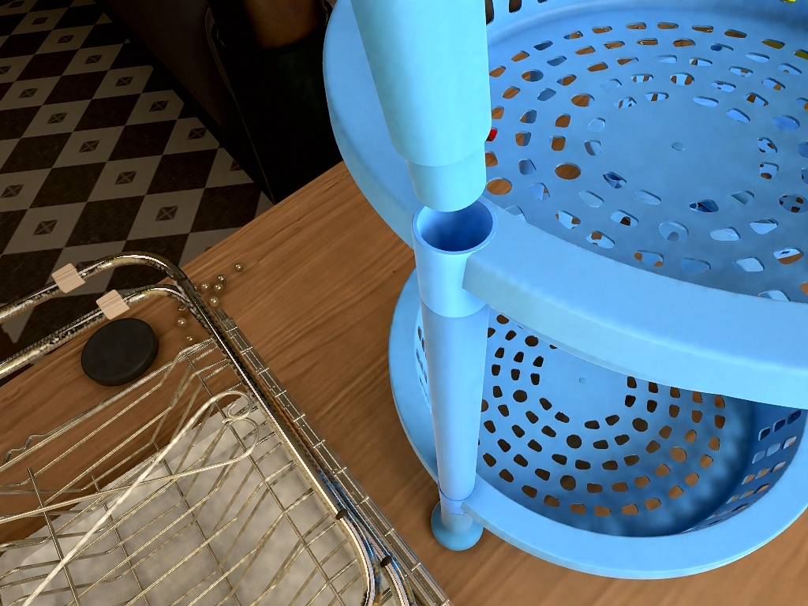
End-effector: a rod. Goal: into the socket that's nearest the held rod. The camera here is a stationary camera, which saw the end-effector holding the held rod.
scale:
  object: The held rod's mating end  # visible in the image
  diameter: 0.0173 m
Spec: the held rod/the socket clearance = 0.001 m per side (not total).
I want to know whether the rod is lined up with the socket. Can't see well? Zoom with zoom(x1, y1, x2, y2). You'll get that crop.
zoom(260, 0, 670, 410)
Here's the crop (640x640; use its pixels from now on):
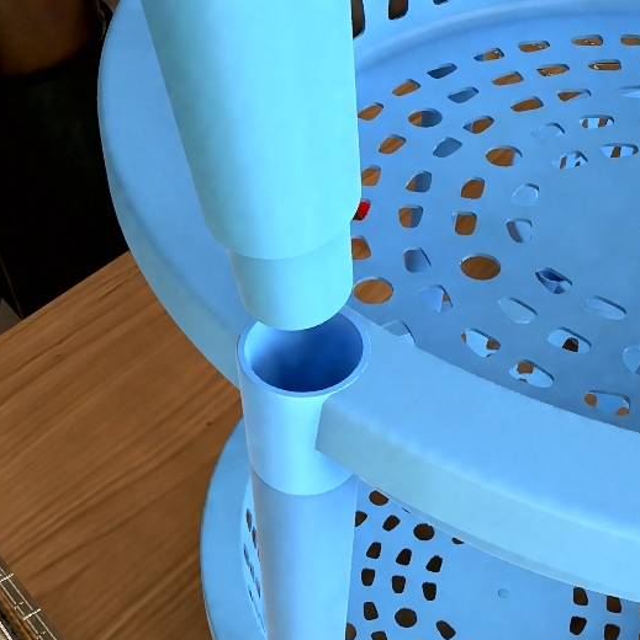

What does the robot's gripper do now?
Swing the rod's back end 6° right and 7° farther from the camera, pivoting on its bottom. Move the rod 1 mm right and 3 mm farther from the camera. Then push it straight in.
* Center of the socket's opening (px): (303, 346)
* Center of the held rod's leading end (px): (296, 286)
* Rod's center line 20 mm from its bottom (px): (279, 188)
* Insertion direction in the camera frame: [0.08, 0.57, 0.82]
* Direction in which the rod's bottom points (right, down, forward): [0.18, 0.45, 0.87]
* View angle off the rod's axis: 40°
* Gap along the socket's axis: 16 mm
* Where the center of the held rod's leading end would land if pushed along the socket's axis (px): (297, 358)
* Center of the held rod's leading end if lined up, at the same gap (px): (302, 274)
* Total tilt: 9°
